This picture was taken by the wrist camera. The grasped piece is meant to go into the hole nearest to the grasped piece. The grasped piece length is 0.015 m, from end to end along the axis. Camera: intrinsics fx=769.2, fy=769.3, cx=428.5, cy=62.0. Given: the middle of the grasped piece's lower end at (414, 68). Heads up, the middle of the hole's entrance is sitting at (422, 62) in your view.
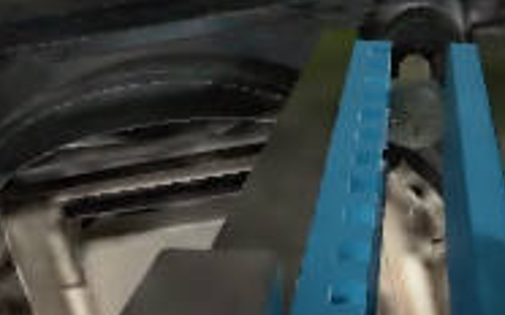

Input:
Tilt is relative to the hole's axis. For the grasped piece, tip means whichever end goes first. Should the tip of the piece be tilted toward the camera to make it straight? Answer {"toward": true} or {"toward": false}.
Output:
{"toward": false}
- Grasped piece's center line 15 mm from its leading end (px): (413, 118)
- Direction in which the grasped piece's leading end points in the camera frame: [-0.01, -0.37, 0.93]
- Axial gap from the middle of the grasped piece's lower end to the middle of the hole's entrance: 0.10 cm
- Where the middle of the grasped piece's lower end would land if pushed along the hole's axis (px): (414, 65)
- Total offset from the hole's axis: 0.11 cm
